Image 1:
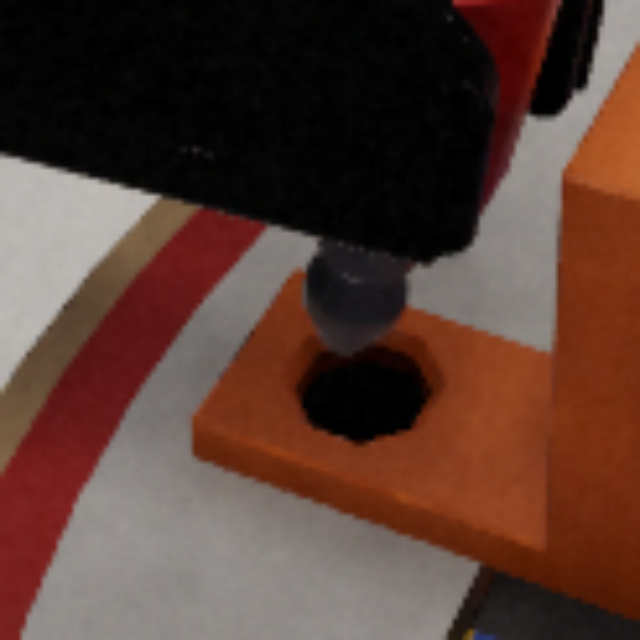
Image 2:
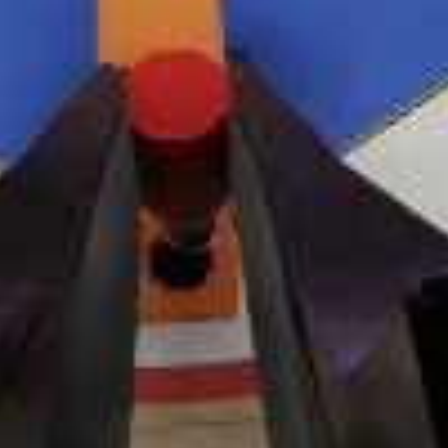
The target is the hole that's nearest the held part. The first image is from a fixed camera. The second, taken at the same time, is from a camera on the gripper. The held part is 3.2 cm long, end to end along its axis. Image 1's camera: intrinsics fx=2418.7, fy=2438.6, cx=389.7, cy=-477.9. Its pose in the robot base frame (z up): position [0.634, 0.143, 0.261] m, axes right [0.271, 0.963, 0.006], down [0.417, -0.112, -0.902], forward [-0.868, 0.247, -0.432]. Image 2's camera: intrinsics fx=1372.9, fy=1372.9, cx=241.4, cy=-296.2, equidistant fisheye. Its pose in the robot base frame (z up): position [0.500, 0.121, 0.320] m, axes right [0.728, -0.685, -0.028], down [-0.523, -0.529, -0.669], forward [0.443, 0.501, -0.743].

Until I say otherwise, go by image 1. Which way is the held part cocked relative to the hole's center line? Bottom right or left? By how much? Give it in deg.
10.8 degrees left
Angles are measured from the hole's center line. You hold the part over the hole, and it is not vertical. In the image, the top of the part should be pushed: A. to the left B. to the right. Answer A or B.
A
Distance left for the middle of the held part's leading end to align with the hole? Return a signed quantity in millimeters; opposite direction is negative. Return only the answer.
-1.3
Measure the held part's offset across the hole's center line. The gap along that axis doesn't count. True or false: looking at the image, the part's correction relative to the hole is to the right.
True
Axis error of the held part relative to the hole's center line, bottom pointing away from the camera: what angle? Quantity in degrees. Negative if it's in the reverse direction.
5.0
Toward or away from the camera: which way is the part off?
Toward the camera
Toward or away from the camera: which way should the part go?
Away from the camera
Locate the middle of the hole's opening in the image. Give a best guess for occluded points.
(363, 380)
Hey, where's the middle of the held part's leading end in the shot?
(341, 340)
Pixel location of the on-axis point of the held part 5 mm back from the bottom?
(357, 280)
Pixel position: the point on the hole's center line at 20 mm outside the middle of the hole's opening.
(364, 108)
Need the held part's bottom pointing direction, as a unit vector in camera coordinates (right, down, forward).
[-0.19, 0.85, 0.50]
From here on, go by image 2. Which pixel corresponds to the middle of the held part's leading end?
(194, 246)
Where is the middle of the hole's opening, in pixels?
(179, 257)
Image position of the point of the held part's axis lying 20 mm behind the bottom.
(182, 154)
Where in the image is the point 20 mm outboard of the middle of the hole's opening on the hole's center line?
(167, 200)
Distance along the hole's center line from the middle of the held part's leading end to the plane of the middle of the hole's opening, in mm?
4.8 mm
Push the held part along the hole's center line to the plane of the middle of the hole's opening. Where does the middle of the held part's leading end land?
(196, 259)
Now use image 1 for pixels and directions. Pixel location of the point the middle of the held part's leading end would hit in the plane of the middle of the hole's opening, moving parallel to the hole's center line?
(341, 403)
